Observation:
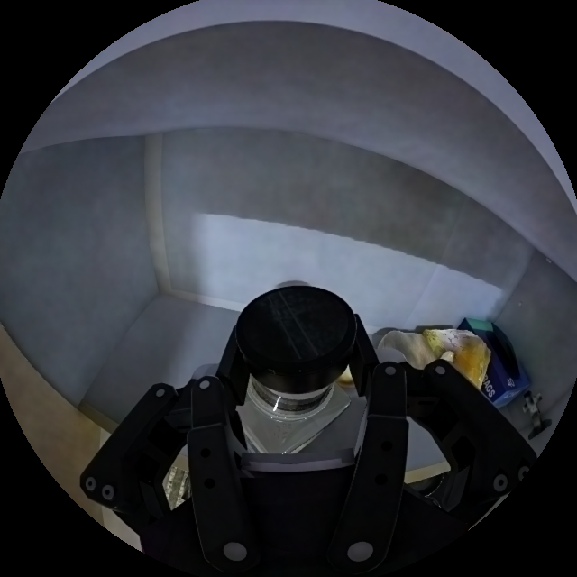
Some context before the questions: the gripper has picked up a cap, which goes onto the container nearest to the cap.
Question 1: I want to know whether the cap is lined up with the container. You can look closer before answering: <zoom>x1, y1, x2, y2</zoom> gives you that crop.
<zoom>180, 240, 370, 430</zoom>
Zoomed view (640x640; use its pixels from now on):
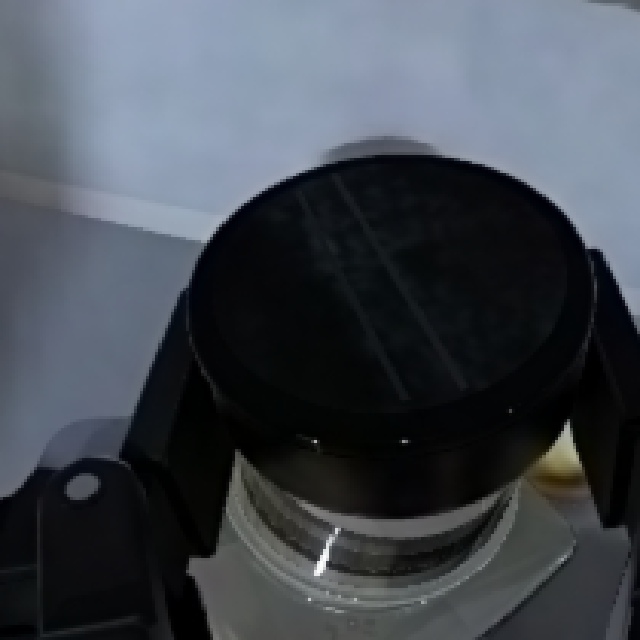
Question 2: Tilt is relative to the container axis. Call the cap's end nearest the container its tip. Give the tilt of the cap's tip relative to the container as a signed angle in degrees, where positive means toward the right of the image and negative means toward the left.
+14°
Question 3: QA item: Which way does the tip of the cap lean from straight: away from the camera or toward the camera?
The tip leans 4° away from the camera.
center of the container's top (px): (388, 413)
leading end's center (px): (396, 358)
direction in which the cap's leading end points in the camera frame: [0.09, 0.82, 0.57]
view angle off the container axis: 36°
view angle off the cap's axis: 39°
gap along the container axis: 14 mm
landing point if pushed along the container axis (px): (380, 409)
